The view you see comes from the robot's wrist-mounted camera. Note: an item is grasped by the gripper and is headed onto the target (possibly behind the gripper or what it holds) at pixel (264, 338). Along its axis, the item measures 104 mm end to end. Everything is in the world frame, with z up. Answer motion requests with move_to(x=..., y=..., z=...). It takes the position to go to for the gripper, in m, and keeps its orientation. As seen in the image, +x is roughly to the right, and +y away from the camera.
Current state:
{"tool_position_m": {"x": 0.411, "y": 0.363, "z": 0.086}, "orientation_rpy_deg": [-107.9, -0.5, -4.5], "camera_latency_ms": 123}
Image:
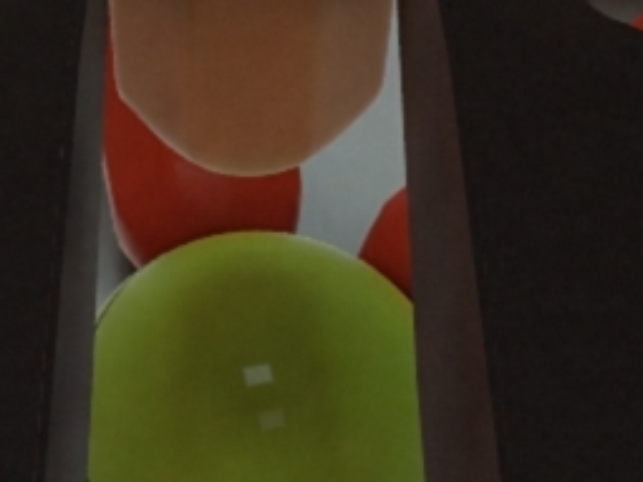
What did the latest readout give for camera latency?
123 ms
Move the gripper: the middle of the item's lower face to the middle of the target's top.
move_to(x=0.413, y=0.359, z=0.084)
